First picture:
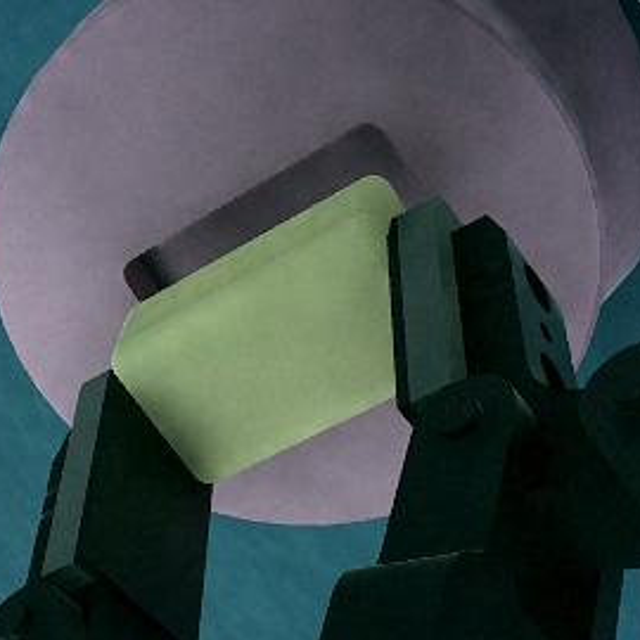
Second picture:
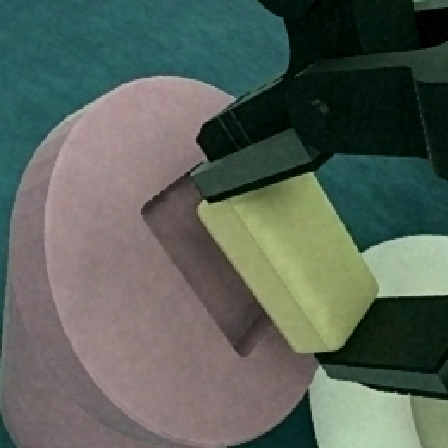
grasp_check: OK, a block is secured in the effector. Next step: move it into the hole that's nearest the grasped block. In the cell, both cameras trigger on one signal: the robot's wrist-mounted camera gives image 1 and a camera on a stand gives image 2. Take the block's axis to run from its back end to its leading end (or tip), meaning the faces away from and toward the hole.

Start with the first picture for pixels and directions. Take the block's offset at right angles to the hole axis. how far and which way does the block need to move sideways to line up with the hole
1.9 mm left
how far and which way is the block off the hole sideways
1.9 mm right
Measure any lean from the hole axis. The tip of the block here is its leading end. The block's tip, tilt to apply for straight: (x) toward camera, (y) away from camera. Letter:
y
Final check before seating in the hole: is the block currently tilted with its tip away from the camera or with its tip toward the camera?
It is tilted with its tip 5° toward the camera.
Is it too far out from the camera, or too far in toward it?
Too far in toward the camera, 1.8 mm.
